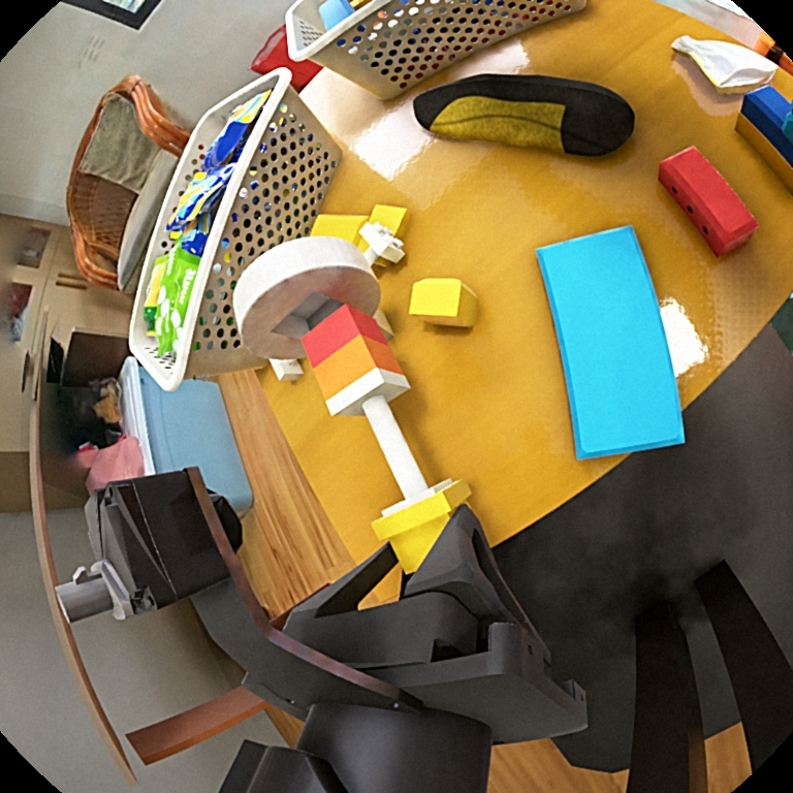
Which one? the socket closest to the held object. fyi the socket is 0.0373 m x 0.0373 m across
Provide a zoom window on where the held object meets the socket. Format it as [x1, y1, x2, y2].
[110, 150, 530, 570]
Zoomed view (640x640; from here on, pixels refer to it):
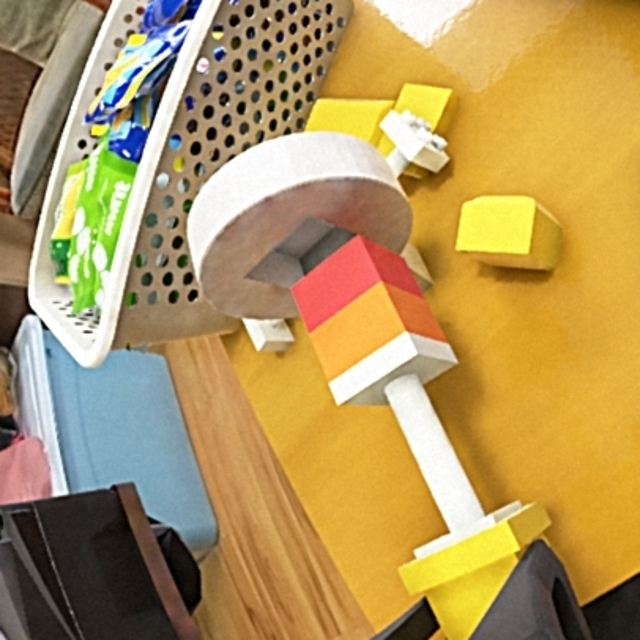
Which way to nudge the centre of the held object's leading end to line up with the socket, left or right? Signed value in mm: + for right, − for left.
-12
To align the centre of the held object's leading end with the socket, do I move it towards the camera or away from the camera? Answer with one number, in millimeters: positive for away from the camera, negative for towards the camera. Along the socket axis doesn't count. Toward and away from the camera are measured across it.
4
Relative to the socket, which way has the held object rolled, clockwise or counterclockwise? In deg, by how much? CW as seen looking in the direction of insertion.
5° clockwise
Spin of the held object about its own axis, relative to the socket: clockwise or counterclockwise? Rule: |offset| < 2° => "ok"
Clockwise
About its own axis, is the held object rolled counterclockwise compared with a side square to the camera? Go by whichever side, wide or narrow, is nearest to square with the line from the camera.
Yes
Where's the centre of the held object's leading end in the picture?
[349, 272]
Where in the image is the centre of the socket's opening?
[309, 258]
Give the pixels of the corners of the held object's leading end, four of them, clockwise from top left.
[290, 288], [358, 234], [404, 258], [342, 304]
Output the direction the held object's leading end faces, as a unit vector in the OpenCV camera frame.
[-0.43, -0.87, 0.26]
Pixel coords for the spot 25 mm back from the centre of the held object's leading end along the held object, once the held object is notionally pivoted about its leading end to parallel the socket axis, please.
[373, 329]
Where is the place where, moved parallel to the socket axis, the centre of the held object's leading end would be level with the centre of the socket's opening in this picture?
[336, 241]
